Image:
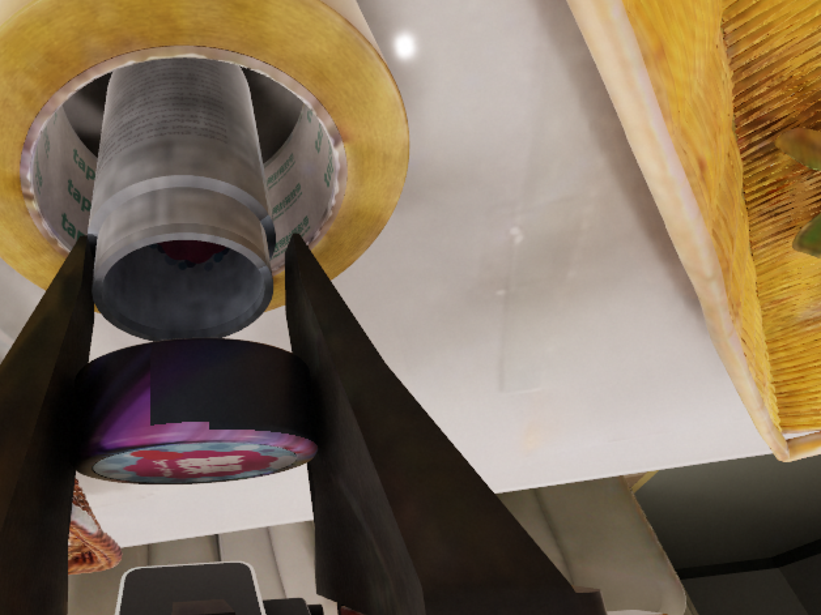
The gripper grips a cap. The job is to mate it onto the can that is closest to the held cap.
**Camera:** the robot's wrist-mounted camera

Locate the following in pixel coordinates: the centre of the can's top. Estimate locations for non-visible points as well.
(184, 295)
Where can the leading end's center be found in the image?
(194, 382)
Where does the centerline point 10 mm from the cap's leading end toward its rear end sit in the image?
(195, 429)
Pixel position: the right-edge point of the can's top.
(274, 292)
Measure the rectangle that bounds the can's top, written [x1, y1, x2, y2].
[92, 232, 273, 344]
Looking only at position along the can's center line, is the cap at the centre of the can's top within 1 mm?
No
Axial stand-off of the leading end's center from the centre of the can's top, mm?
17.1 mm
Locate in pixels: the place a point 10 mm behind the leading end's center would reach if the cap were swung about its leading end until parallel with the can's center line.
(195, 426)
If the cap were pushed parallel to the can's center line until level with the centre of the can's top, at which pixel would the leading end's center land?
(192, 317)
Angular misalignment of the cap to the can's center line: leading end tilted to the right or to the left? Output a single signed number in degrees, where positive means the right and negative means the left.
0
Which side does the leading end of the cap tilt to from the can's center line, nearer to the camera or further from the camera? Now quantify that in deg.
10° nearer
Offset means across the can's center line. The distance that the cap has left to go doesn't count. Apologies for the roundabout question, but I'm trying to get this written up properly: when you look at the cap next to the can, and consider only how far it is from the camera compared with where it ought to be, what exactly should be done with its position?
Move it closer to the camera
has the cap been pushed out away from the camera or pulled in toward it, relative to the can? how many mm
pushed out away from the camera, 8.4 mm
